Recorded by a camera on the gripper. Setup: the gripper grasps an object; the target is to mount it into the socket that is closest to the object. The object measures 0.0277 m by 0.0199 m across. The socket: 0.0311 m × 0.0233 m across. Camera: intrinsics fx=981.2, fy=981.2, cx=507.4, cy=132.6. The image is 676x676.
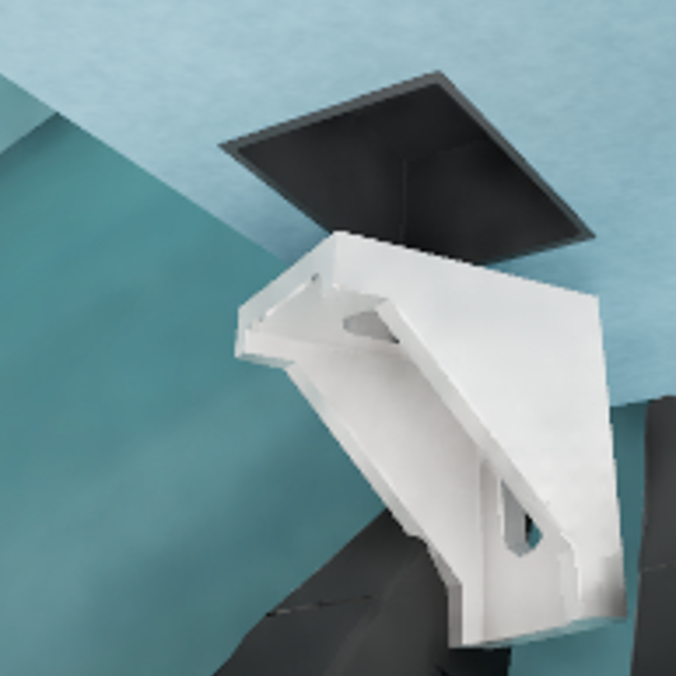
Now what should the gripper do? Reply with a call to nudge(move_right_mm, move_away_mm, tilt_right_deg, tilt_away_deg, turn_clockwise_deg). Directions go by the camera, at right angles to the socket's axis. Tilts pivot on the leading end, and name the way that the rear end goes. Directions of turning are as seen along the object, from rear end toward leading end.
nudge(-0.3, 0.5, -2, -1, 27)

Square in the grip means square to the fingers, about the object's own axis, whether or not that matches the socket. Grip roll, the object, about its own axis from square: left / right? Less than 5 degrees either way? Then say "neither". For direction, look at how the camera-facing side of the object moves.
left

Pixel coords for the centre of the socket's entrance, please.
[419, 196]

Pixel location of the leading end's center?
[418, 303]

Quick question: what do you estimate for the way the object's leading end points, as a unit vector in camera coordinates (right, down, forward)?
[-0.05, -0.84, 0.55]

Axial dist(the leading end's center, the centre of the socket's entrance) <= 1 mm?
no

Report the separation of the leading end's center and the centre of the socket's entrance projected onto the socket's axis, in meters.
0.0121

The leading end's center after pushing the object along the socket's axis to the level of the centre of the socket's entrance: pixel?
[421, 193]
